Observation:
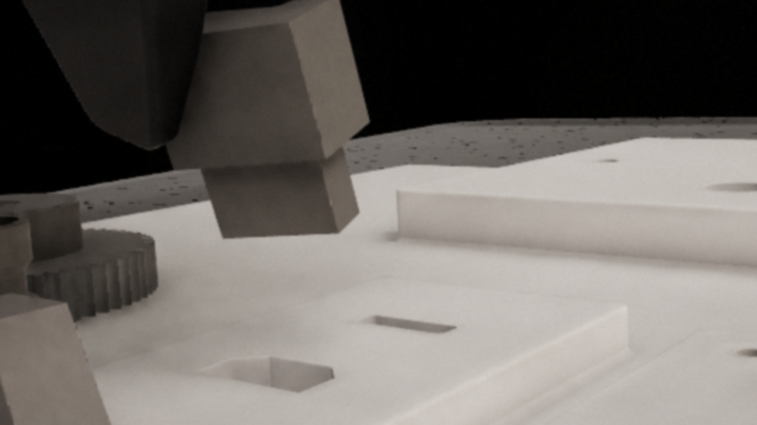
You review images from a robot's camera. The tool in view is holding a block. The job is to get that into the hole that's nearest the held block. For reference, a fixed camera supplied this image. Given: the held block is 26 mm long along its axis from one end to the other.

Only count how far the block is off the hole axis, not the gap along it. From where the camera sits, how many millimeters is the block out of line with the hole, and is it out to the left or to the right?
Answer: 4.3 mm, to the right
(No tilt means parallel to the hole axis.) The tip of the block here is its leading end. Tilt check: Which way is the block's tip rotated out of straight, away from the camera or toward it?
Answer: The tip is rotated 12° away from the camera.
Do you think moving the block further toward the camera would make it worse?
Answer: Yes
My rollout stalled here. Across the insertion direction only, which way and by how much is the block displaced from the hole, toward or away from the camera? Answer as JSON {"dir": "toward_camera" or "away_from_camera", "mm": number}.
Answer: {"dir": "toward_camera", "mm": 4.5}
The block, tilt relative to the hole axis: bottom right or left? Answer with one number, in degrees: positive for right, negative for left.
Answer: 12
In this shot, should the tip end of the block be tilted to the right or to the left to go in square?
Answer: It should be tilted to the left.
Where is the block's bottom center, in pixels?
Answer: x=294, y=222
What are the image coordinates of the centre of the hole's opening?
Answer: x=270, y=370
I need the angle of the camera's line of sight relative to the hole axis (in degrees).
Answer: 74°
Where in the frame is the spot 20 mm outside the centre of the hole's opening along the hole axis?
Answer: x=259, y=220
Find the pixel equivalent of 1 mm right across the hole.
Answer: 7.8
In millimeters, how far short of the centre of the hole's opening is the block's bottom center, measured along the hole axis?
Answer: 20.1 mm
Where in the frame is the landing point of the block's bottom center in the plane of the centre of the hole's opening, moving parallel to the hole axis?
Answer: x=304, y=378
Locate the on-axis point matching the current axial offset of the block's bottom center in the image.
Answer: x=259, y=219
